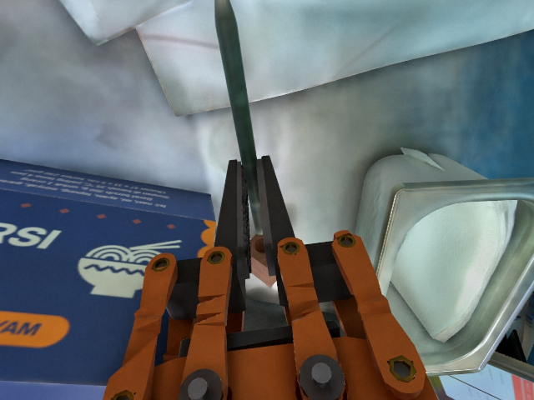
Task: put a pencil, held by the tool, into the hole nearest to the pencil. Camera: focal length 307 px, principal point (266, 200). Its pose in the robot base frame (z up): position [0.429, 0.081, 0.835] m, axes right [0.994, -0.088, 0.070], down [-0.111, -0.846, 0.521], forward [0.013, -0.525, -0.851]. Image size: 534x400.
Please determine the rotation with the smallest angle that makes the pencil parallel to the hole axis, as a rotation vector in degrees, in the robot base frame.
[4, 0, -1]
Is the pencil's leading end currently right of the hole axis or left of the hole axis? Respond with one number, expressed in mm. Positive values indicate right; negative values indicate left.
+0.2
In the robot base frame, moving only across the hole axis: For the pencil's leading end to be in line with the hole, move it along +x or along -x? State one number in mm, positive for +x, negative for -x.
-0.4
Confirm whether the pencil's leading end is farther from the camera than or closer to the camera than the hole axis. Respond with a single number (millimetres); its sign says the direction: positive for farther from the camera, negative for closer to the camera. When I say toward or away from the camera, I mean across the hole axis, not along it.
-7.1
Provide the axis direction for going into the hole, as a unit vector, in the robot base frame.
[0.00, -0.95, -0.31]
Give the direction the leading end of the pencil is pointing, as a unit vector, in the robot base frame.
[0.02, -0.97, -0.24]
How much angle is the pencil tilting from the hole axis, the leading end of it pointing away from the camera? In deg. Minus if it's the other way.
-4
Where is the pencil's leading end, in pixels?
(261, 231)
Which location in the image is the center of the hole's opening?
(262, 245)
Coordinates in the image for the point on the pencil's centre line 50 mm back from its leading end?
(251, 174)
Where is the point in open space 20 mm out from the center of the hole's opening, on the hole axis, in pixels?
(260, 230)
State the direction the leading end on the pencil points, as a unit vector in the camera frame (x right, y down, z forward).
[0.09, 0.69, 0.71]
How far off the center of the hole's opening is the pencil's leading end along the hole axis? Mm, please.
29.6 mm
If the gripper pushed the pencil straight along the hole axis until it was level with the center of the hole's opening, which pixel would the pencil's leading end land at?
(264, 253)
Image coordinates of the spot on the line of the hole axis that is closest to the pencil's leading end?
(259, 222)
